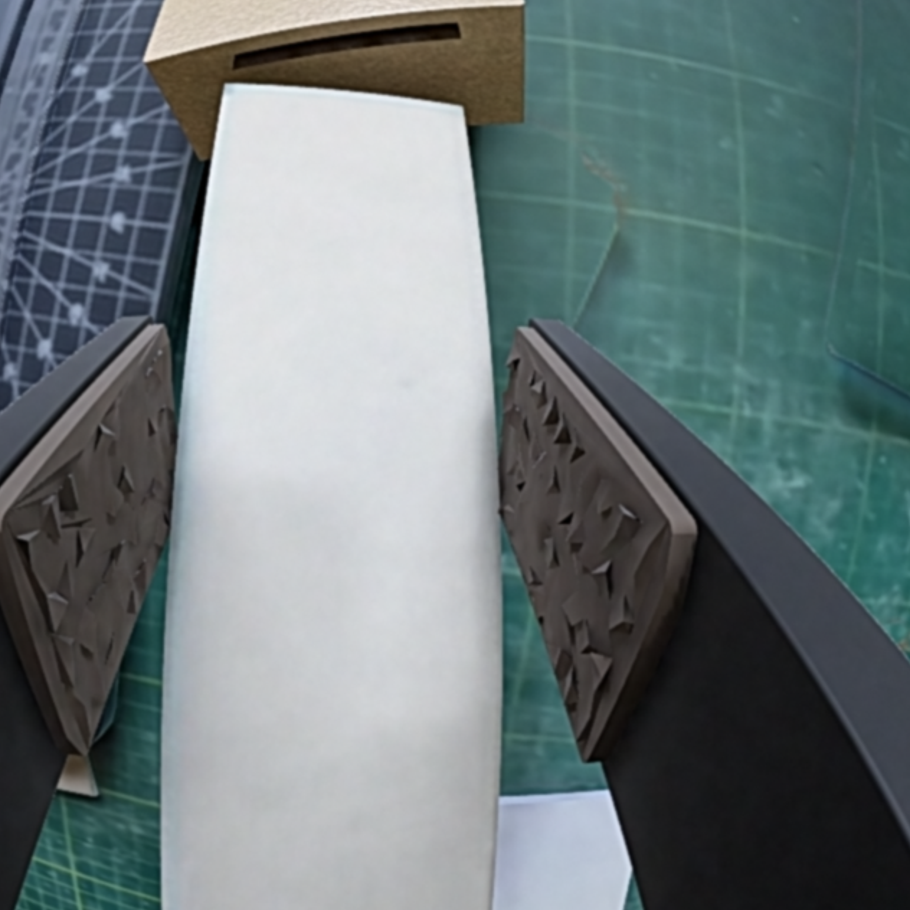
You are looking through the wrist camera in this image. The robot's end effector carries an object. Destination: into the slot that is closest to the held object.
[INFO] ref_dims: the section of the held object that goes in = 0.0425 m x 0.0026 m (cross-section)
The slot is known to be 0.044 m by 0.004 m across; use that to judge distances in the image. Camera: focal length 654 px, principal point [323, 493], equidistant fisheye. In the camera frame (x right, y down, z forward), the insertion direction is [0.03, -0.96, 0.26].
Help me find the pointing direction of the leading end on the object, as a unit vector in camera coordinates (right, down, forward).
[0.02, -0.96, 0.27]

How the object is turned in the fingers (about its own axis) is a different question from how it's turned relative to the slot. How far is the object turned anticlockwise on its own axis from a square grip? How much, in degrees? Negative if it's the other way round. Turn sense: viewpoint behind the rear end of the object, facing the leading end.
-6

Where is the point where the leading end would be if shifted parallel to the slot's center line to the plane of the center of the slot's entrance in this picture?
[344, 58]

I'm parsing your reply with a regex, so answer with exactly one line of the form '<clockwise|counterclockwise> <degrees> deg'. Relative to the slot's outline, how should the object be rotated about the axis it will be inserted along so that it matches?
counterclockwise 17 deg

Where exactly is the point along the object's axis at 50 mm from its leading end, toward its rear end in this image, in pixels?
[342, 326]

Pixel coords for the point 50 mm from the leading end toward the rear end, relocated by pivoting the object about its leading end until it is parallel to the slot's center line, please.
[340, 326]

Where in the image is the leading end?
[344, 93]

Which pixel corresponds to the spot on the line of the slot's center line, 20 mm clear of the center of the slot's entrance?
[340, 108]

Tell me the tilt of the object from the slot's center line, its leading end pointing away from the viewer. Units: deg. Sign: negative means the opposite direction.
0

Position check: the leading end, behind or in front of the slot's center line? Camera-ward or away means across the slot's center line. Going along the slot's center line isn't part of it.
behind

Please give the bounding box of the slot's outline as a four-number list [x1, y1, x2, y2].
[225, 21, 461, 70]

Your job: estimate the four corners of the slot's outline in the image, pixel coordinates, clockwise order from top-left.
[225, 55], [460, 21], [461, 38], [232, 70]

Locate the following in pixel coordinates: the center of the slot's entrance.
[341, 42]

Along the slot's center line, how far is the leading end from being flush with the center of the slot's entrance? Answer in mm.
11.1 mm
